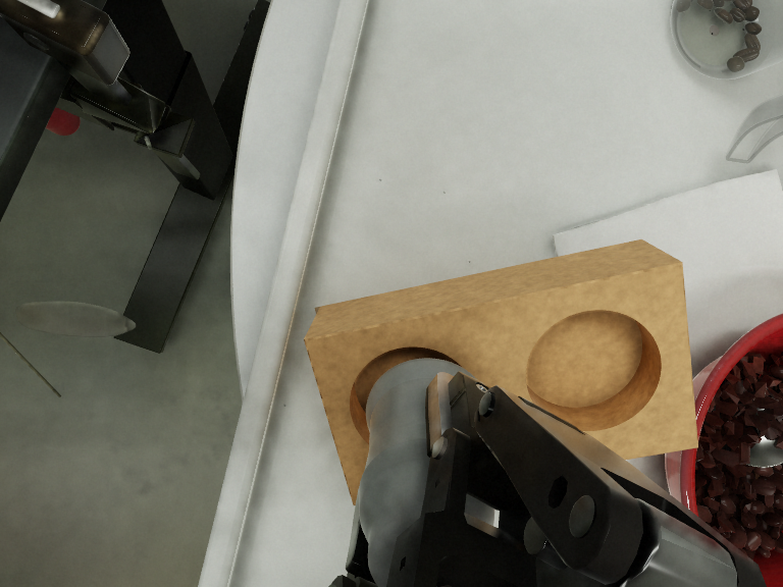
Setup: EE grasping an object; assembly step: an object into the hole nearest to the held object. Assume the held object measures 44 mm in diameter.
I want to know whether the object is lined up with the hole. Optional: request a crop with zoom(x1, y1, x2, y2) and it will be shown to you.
zoom(250, 250, 560, 560)
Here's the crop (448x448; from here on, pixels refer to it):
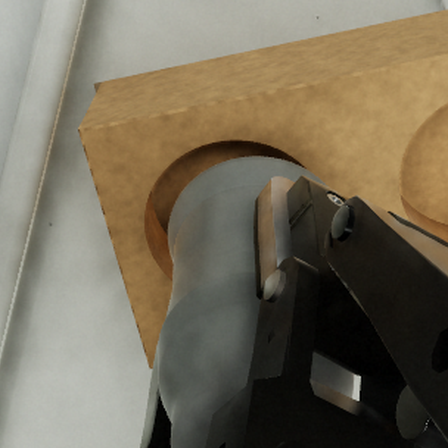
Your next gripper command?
Tilt the object's back end 3 deg toward the viewer, pivoting on its leading end. Move the object 5 mm to the left. Then slide it straight in.
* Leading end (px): [257, 234]
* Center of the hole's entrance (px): [236, 225]
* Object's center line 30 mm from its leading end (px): [256, 312]
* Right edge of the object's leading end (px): [347, 235]
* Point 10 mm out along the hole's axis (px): [236, 246]
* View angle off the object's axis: 33 deg
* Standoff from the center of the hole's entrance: 4 mm
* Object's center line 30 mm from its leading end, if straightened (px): [259, 305]
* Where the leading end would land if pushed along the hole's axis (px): [257, 225]
